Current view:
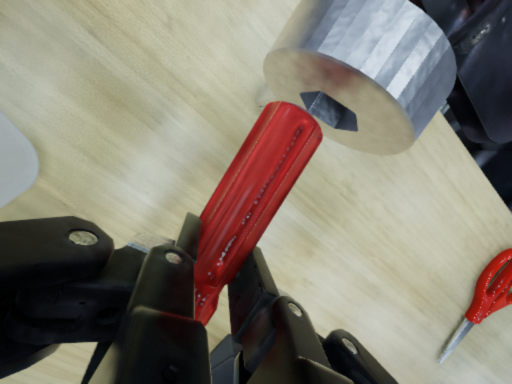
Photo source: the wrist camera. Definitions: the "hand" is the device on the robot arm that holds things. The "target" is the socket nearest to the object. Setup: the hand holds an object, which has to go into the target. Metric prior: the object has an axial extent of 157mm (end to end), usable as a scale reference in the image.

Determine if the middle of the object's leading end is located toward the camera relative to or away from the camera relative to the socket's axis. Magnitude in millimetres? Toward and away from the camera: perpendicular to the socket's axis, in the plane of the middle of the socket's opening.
toward, 2.7 mm

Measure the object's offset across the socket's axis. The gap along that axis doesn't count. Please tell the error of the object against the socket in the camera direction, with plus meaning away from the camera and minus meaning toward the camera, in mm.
-2.7 mm

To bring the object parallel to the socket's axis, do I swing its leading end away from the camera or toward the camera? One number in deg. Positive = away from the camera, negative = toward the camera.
-1

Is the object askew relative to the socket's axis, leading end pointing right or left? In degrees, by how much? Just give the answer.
left, 1°

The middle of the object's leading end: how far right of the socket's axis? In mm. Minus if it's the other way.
-10.2

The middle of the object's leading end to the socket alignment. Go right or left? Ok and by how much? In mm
right, 10.2 mm
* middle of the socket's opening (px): (328, 112)
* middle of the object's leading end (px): (301, 111)
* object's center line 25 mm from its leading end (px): (270, 161)
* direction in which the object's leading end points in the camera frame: [0.52, -0.85, -0.08]
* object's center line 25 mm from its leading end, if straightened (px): (269, 160)
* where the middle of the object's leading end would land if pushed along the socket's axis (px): (309, 97)
